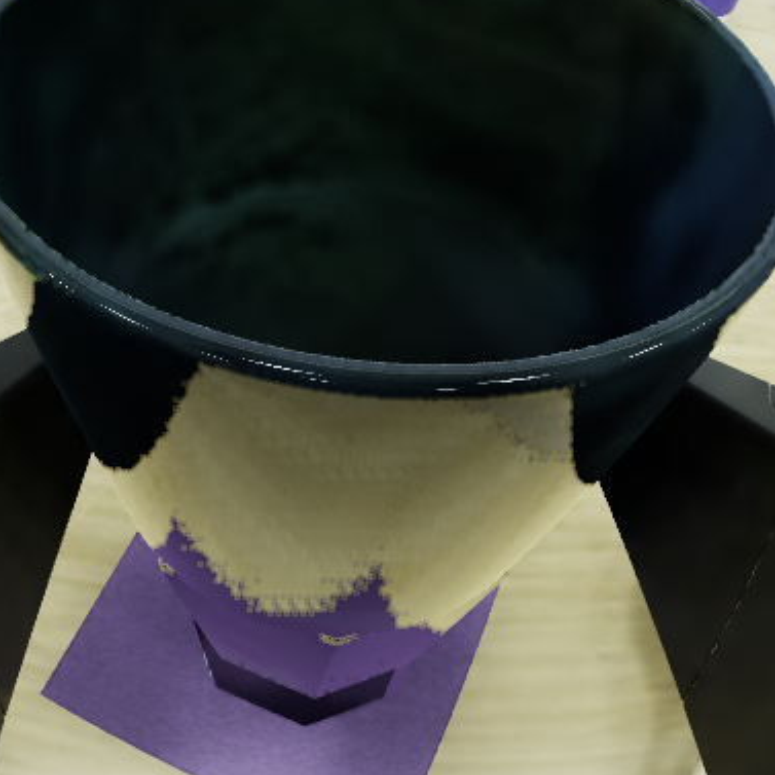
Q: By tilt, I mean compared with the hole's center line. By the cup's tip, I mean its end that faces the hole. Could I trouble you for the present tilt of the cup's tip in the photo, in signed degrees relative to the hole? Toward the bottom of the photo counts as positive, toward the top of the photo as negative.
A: +6°

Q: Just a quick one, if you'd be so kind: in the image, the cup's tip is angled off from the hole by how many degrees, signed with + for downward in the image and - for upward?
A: +6°

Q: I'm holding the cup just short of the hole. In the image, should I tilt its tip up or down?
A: Up
